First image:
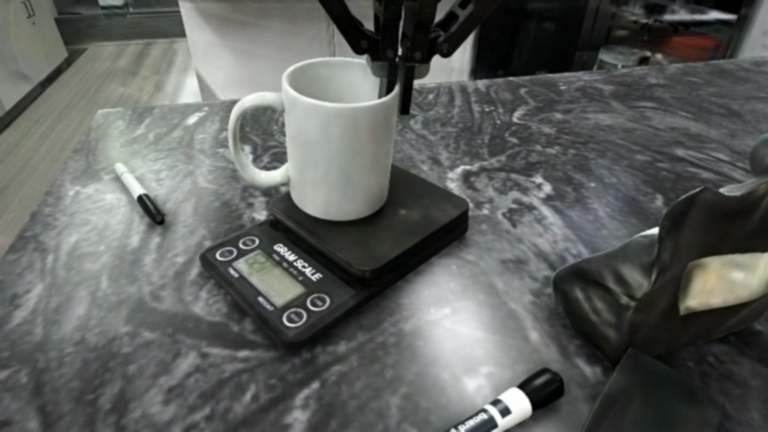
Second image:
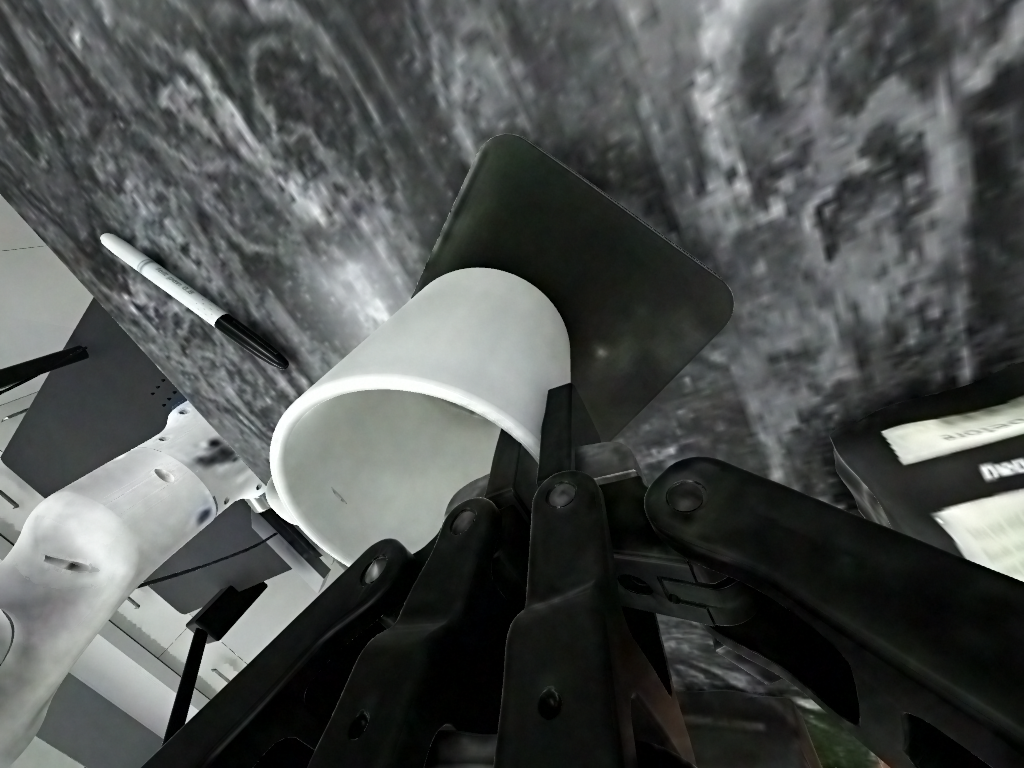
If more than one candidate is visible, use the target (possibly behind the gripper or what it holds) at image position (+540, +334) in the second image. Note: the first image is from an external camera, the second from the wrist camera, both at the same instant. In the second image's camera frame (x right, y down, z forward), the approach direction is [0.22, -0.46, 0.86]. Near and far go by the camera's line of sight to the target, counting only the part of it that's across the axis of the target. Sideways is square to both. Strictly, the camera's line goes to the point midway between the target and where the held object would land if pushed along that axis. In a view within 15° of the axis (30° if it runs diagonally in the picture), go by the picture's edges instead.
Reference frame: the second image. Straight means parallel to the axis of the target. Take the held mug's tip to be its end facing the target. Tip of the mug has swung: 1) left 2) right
1
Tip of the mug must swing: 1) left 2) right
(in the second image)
2
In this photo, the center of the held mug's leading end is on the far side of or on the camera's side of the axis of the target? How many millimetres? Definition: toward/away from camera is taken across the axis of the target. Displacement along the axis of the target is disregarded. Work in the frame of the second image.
Far side, 17 mm
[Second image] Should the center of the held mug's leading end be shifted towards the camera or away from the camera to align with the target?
Towards
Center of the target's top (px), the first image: [369, 202]
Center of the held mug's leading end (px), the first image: [339, 190]
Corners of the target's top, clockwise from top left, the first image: [262, 201], [372, 152], [477, 203], [365, 276]
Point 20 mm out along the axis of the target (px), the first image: [369, 181]
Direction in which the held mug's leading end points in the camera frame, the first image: [-0.08, 0.77, 0.64]
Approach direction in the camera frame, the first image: [-0.01, 0.82, 0.58]
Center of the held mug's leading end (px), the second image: [485, 351]
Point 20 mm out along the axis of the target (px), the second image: [532, 350]
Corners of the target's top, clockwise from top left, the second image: [491, 115], [753, 300], [572, 481], [381, 360]
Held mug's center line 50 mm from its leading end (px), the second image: [459, 411]
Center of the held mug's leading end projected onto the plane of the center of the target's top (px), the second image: [492, 342]
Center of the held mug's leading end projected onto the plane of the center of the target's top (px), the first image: [340, 202]
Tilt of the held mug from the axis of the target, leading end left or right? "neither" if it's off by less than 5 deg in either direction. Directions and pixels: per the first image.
neither
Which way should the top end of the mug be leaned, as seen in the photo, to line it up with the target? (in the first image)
Left
